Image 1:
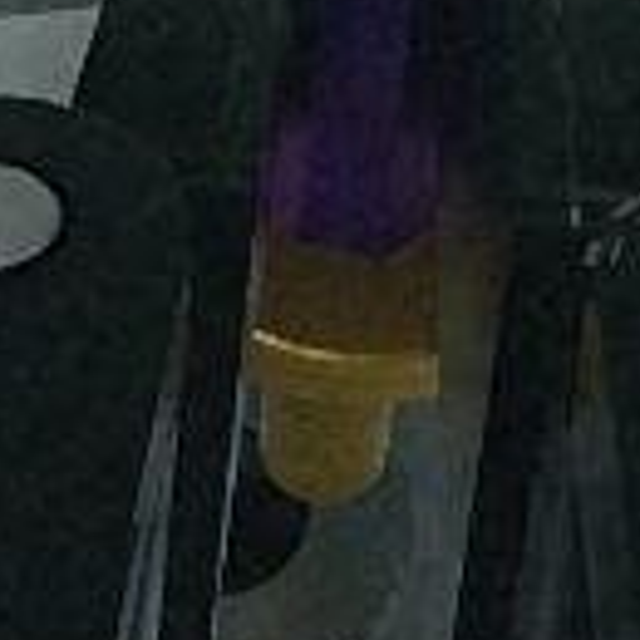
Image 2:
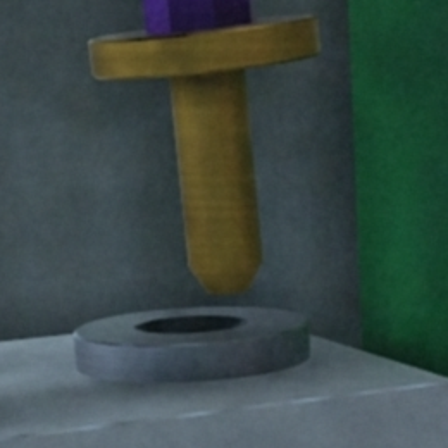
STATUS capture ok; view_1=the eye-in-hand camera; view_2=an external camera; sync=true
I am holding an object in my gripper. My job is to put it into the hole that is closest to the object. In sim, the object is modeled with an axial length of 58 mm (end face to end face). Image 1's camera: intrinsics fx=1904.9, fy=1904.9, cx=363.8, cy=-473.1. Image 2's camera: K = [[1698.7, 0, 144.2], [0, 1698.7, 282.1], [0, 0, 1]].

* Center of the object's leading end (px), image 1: (319, 471)
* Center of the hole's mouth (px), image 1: (213, 505)
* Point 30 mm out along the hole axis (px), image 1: (234, 160)
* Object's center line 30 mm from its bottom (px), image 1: (358, 147)
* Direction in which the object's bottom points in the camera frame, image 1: [-0.08, 0.86, 0.51]
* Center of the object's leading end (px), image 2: (228, 290)
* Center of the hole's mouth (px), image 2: (190, 324)
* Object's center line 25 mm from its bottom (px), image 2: (205, 56)
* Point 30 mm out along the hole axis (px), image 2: (175, 50)
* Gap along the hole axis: 4.3 mm
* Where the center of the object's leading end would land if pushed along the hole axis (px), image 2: (230, 329)
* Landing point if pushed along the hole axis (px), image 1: (315, 516)
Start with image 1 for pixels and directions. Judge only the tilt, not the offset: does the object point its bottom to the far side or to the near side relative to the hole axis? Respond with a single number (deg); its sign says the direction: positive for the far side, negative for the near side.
4
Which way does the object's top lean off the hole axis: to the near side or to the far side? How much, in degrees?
Near side, 4 deg
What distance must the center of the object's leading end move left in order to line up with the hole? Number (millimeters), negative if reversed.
6.6
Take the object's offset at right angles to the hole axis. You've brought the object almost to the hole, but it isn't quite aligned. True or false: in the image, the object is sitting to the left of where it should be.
False
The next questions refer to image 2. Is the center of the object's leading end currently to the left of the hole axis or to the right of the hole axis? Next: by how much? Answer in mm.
Right, 4.3 mm
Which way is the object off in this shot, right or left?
It's off to the right.
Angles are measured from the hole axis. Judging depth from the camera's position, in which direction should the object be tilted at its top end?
Away from the camera's position
